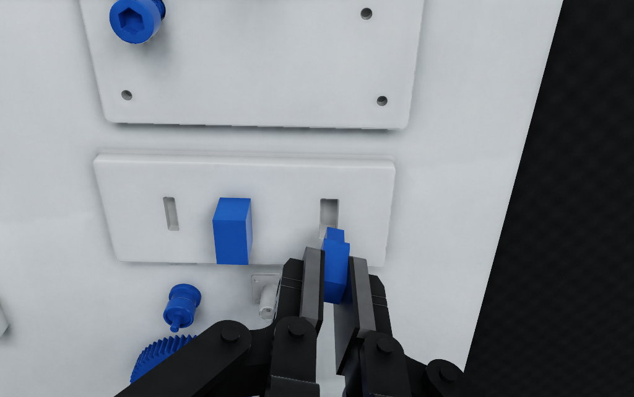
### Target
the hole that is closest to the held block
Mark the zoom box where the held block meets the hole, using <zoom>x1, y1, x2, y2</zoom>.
<zoom>270, 170, 400, 300</zoom>
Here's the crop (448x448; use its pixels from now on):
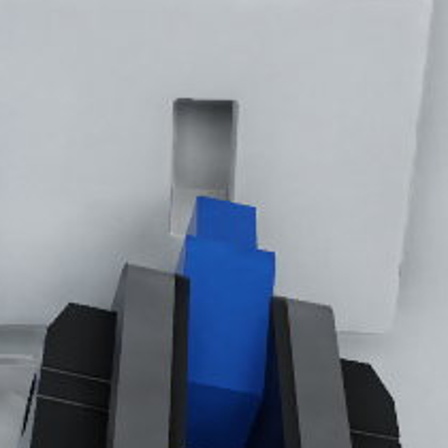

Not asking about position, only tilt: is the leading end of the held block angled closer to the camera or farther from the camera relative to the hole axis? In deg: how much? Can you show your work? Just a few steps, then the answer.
Leading end at [206, 264]
20 mm back along its center line: [207, 383]
If it were straight, that would be at [209, 381]
The difference has a component of 2.0 px farther from the camera
At about 7.3 px/mm, that's 2.0 / 7.3 = 0.3 mm
Its tail end leans asin(0.3 / 20) = 1° that way, so its leading end points closer to the camera
=> 1° closer

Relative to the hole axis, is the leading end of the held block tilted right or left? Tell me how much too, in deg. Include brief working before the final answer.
Leading end at [206, 264]
20 mm back along its center line: [207, 383]
If it were straight, that would be at [209, 381]
The difference has a component of 2.3 px left
At about 9.59 px/mm, that's 2.3 / 9.59 = 0.2 mm
Its tail end leans asin(0.2 / 20) = 1° that way, so its leading end points right
=> 1° right

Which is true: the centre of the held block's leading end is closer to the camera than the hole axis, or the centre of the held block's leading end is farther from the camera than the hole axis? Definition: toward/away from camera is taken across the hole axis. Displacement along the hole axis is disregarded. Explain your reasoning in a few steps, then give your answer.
Leading end at [206, 264], hole at [203, 169]
Gap along the axis ≈ 11.9 mm
Pushed straight in, it lands at [205, 204]
Its miss has a component of 34.3 px farther from the camera
Scale that way ≈ 6.89 px/mm
Offset = 34.3 / 6.89 = 5.0 mm
=> Farther

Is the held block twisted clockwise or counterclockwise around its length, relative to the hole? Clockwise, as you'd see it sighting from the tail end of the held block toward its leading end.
Clockwise

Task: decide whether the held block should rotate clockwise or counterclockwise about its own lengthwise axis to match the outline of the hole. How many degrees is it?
13° counterclockwise
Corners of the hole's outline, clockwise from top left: [172, 101], [237, 101], [233, 235], [172, 235]
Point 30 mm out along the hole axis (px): [207, 333]
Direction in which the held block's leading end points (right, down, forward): [0.02, -0.54, 0.84]
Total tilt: 1°
